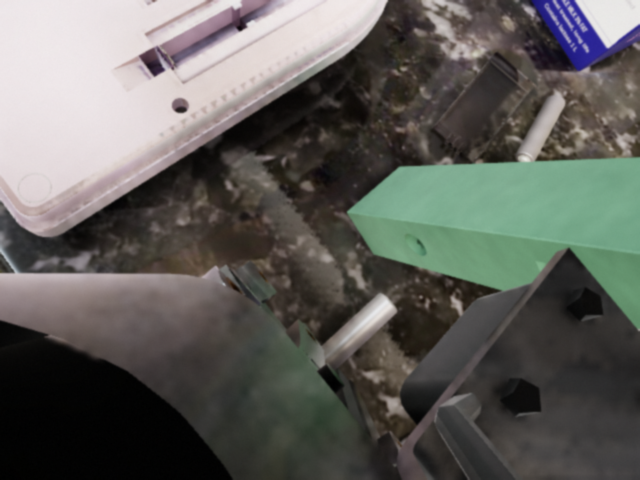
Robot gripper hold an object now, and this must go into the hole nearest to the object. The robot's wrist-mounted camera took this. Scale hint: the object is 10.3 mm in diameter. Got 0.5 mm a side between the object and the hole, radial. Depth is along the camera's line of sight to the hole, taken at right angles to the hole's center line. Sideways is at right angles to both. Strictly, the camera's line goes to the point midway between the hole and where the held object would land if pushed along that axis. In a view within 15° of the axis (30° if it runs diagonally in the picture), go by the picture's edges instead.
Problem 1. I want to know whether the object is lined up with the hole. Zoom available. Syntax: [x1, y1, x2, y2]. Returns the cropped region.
[290, 230, 470, 410]
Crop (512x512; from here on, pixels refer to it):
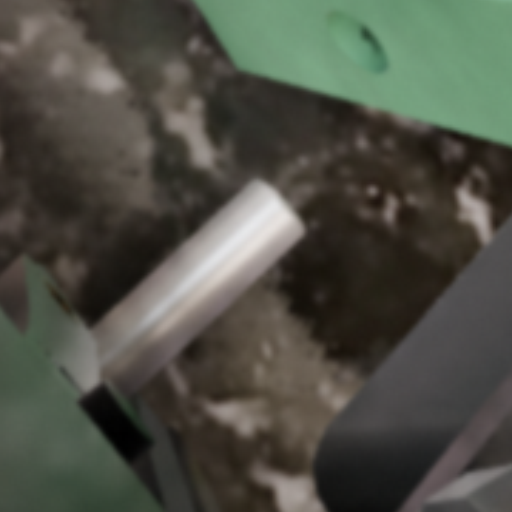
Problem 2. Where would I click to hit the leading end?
[283, 203]
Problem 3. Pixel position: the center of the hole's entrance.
[356, 42]
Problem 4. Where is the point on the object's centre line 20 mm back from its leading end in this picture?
[178, 300]
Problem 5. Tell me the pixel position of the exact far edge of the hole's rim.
[345, 54]
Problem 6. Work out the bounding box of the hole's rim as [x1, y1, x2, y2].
[326, 10, 388, 73]
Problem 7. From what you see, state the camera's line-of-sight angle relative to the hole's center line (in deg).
66.1
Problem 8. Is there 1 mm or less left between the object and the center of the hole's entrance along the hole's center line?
no
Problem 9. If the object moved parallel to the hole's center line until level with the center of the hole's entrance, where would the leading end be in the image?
[383, 106]
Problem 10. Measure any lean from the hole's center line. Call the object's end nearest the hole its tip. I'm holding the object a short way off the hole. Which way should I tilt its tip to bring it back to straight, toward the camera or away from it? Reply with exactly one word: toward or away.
away
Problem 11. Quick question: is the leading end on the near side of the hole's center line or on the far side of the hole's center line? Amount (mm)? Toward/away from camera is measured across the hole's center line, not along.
9.5 mm to the far side
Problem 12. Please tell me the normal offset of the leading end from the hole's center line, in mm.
13.2
